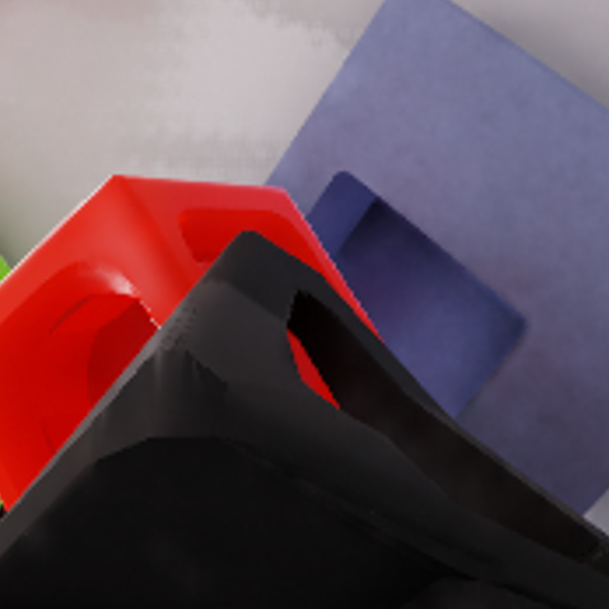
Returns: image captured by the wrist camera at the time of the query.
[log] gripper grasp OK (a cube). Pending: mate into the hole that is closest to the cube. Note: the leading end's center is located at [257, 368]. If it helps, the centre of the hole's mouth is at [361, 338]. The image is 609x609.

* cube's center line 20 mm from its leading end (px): [190, 387]
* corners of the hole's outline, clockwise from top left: [341, 165], [531, 322], [377, 506], [215, 348]
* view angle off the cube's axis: 31°
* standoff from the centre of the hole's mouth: 24 mm
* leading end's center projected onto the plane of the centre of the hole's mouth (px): [321, 350]
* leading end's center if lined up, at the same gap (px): [301, 356]
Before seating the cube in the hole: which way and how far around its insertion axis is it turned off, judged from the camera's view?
clockwise 17°
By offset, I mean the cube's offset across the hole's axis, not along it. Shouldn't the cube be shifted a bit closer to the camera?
Yes
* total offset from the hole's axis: 9 mm
